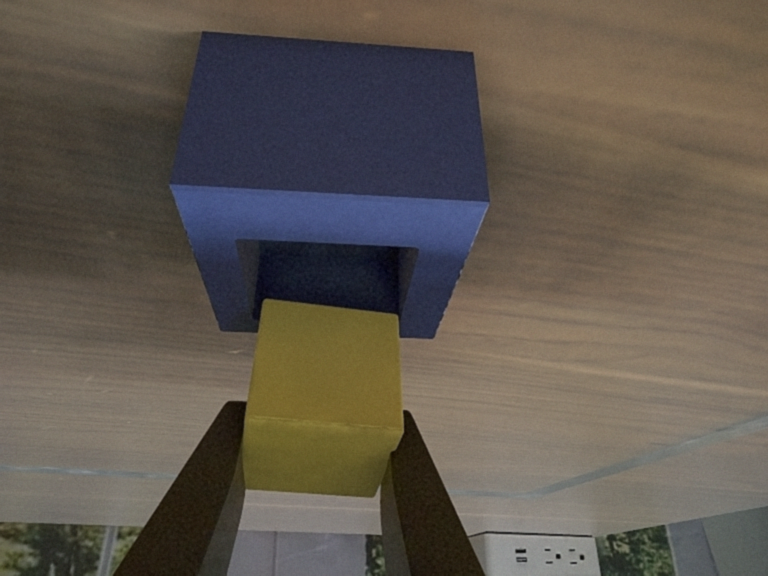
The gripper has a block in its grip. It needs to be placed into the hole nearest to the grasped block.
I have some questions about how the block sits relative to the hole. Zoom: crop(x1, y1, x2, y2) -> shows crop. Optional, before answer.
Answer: crop(120, 170, 490, 540)
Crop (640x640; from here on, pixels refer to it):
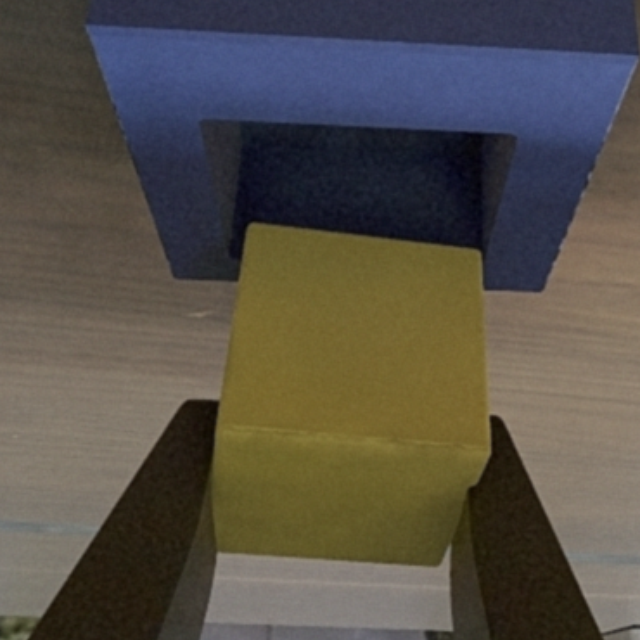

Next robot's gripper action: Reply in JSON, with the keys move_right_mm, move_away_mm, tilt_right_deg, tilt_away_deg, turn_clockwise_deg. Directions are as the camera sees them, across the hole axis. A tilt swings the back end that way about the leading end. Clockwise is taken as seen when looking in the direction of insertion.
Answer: {"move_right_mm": 0.2, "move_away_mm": -17.4, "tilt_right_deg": 0, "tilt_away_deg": 14, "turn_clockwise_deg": -7}

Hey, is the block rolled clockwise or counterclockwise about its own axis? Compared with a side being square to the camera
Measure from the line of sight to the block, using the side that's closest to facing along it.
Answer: Clockwise

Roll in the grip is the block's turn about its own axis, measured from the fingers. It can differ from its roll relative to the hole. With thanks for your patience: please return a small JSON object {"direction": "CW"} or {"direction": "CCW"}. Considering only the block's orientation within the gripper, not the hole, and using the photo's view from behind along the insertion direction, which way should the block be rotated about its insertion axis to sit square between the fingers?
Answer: {"direction": "CCW"}

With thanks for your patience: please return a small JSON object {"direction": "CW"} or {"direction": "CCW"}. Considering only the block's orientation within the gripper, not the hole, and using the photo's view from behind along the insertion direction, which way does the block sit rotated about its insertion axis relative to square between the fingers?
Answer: {"direction": "CW"}

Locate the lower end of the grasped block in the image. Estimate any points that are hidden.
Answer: (352, 304)

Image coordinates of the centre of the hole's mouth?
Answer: (358, 203)

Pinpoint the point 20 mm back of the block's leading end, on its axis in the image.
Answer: (342, 464)

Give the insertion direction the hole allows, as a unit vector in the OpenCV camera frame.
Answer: [0.00, -0.88, 0.48]

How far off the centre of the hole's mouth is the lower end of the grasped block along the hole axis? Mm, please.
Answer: 3 mm

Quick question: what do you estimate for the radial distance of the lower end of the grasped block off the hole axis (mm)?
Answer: 17 mm
